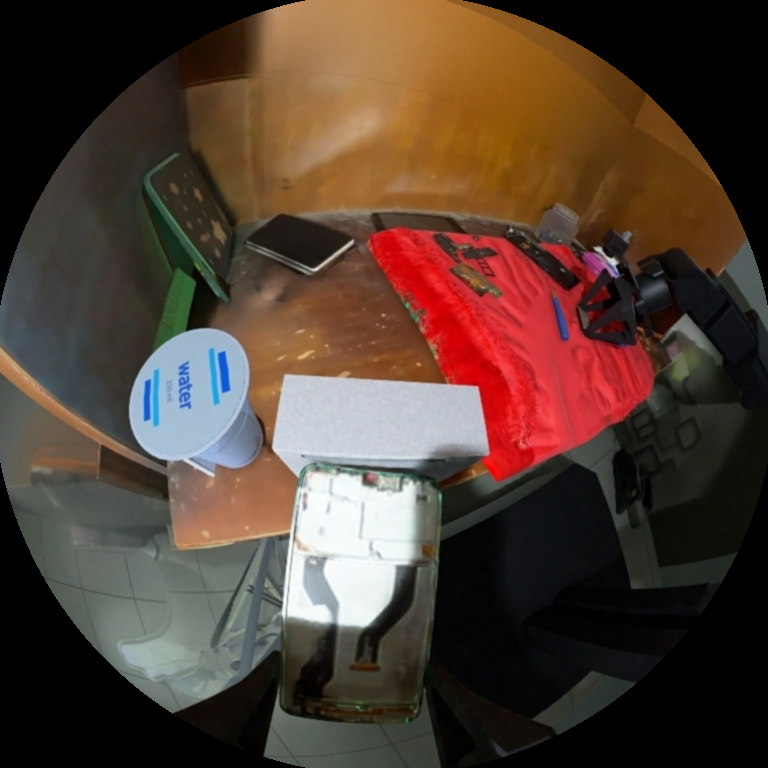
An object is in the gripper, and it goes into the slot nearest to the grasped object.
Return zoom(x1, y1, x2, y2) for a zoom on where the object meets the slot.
zoom(170, 350, 560, 740)
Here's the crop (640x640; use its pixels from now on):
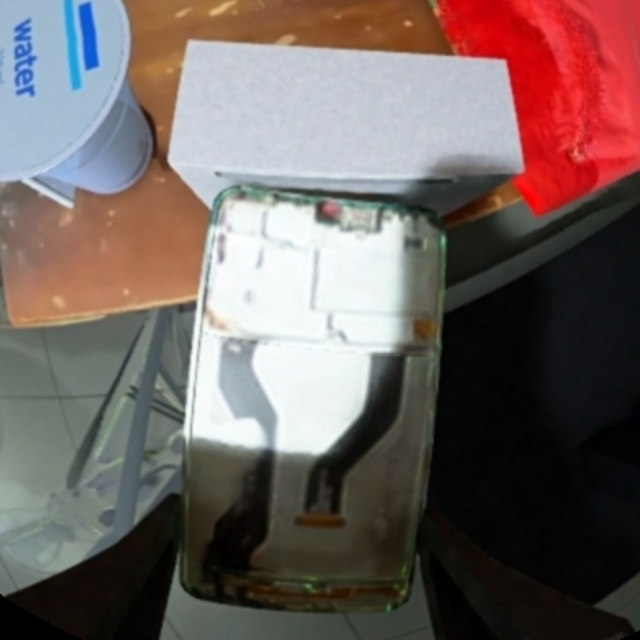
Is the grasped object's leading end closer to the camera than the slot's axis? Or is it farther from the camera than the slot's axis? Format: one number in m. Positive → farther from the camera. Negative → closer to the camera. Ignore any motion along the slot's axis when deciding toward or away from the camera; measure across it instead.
0.0070
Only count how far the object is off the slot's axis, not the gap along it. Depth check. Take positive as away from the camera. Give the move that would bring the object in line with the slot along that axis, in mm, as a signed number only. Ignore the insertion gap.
-7.0
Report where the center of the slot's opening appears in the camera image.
[339, 181]
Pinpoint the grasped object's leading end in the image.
[332, 199]
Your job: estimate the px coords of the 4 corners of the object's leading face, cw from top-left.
[227, 182], [436, 206], [431, 209], [229, 186]
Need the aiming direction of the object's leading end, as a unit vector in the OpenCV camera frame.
[0.08, -0.86, 0.50]
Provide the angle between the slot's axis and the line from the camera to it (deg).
76°
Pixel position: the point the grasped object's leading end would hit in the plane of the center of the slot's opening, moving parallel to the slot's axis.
[332, 186]
